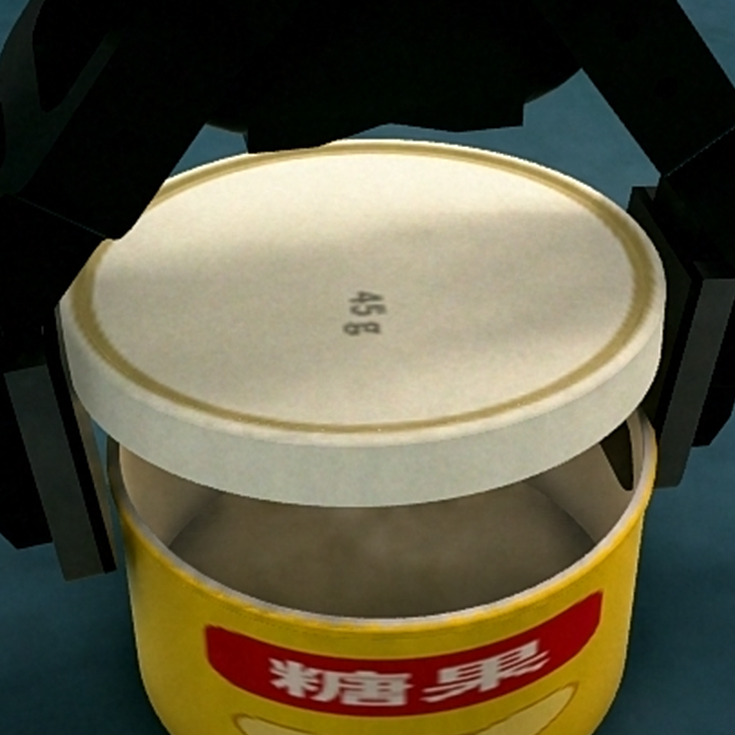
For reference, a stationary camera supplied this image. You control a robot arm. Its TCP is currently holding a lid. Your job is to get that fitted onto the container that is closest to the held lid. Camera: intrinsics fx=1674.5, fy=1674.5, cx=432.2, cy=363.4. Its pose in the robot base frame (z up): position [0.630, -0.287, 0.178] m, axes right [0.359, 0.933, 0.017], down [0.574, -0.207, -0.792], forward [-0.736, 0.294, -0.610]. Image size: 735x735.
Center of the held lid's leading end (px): [365, 327]
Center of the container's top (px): [382, 427]
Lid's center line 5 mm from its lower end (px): [364, 294]
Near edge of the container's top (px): [384, 630]
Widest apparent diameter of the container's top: 553 px
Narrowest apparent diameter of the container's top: 354 px
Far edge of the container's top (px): [380, 271]
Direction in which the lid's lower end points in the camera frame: [0.00, 0.84, 0.54]
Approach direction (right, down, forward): [-0.02, 0.79, 0.61]
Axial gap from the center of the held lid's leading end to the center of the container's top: 13.1 mm
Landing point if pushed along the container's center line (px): [366, 406]
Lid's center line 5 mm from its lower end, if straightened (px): [365, 295]
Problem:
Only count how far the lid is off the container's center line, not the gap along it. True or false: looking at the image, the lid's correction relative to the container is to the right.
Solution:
True
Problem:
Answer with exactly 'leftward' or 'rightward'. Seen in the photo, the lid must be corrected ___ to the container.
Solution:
rightward
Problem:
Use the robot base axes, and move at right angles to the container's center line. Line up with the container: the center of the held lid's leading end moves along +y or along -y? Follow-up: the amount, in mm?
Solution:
0.6 mm +y
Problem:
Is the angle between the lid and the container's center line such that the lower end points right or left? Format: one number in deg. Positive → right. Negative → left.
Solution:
1
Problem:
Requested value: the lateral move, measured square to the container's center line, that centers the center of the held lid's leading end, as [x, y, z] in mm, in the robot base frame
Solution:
[4.7, 0.6, 0.0]
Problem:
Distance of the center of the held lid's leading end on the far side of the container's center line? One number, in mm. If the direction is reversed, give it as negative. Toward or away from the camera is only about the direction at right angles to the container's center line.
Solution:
4.3
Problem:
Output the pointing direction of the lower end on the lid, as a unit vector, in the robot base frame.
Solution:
[0.08, -0.01, -1.00]
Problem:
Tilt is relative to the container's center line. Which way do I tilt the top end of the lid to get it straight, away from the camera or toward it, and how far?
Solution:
Toward the camera, 5 degrees
